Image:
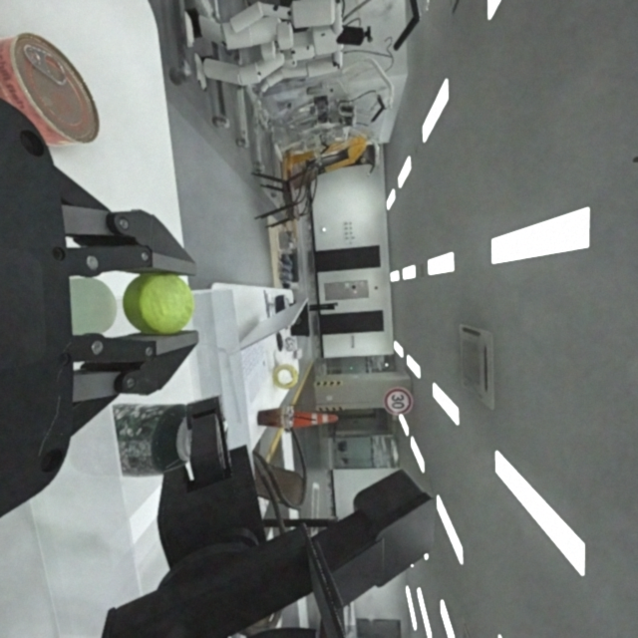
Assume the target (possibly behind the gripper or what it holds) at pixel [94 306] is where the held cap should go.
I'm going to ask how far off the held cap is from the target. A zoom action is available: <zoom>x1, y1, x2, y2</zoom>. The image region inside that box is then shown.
<zoom>10, 210, 200, 400</zoom>
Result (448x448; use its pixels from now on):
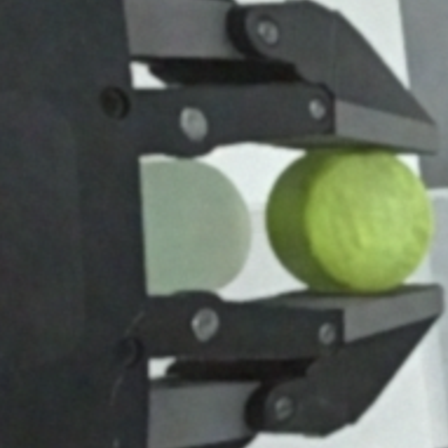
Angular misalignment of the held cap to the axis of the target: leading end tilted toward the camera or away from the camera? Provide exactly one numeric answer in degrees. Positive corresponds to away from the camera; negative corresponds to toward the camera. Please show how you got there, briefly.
If it were straight, the held cap would be seen about 55° from end-on
It's seen about 33° from end-on
Its back end leans 55 - 33 = 22° toward the camera, so its leading end points away from the camera
Answer: +22
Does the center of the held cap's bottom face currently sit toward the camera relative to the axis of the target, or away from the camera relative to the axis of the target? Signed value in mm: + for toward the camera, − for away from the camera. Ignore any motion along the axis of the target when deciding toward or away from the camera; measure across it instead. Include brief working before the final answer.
Leading end at x=340, y=221, target at x=198, y=226
Gap along the axis ≈ 18.2 mm
Pushed straight on, it lands at x=261, y=227
Its miss has a component of 61.8 px away from the camera
Scale that way ≈ 4.0 px/mm
Offset = 61.8 / 4.0 = 15.4 mm
Answer: -15.4
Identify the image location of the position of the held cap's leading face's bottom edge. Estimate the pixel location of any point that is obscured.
x=348, y=292
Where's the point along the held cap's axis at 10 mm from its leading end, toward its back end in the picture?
x=371, y=220
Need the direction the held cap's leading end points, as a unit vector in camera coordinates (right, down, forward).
[-0.89, -0.01, 0.45]
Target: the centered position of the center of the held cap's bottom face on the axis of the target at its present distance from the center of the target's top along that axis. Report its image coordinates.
x=286, y=219
